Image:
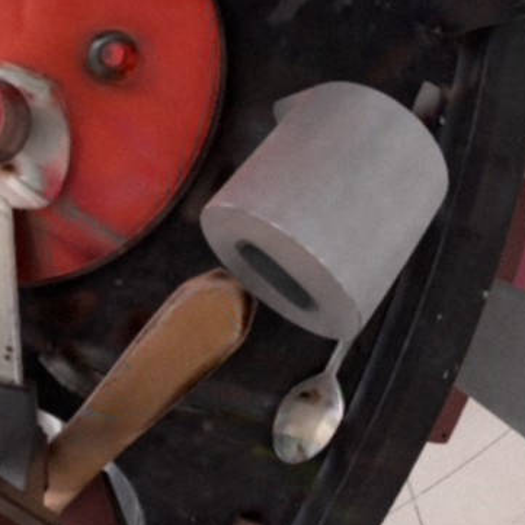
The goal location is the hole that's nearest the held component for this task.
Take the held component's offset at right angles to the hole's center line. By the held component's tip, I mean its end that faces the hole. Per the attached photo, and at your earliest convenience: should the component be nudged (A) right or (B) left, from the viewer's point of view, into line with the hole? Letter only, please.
A
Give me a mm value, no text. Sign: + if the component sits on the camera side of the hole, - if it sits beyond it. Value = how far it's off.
-10.8
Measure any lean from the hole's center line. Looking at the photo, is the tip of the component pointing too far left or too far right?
It's pointing too far right.
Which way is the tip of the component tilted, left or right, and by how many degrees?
Right, 2.9 degrees
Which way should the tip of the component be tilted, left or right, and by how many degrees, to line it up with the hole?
Left, 2.9 degrees
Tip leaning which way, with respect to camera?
Toward the camera.
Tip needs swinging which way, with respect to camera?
Away from the camera.
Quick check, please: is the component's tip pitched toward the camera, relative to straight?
Yes
